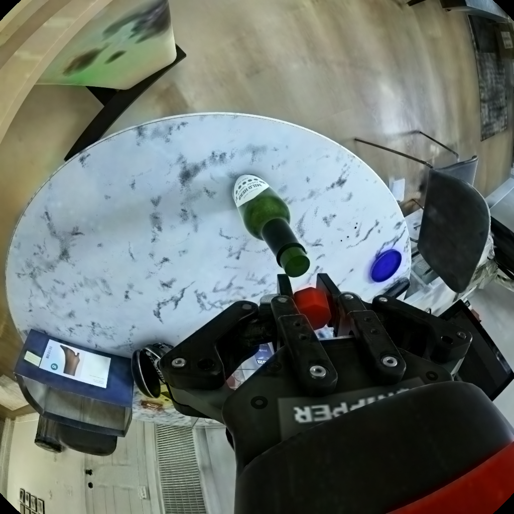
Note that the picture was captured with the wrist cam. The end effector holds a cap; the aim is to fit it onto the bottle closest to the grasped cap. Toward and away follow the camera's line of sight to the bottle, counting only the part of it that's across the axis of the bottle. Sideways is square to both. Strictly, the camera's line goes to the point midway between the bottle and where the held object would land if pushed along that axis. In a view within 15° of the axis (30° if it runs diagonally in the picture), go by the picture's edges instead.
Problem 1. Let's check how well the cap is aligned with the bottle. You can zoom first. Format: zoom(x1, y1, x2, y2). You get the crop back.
zoom(230, 230, 340, 340)
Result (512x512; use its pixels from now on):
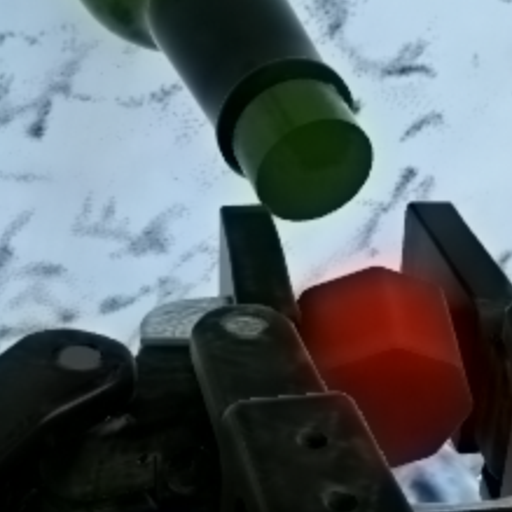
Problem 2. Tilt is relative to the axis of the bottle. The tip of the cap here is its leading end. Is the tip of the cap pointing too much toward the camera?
No
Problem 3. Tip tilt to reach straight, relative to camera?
9° toward the camera.
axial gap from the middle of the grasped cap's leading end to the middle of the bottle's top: 37.1 mm
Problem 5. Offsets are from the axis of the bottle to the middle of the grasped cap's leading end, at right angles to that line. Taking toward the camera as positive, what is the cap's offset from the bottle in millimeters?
4.6 mm
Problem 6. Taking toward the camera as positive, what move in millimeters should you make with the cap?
-4.6 mm
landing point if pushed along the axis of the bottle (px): (272, 172)
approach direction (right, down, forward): [-0.23, -0.56, 0.80]
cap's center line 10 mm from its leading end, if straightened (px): (393, 391)
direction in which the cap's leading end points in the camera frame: [0.00, -0.53, 0.85]
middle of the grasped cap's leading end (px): (364, 337)
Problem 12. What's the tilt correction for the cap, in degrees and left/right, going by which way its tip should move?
10° left
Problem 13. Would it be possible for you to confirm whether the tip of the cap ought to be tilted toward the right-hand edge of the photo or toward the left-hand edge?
It ought to be tilted toward the left-hand edge.
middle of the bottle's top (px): (315, 171)
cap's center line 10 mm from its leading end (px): (377, 390)
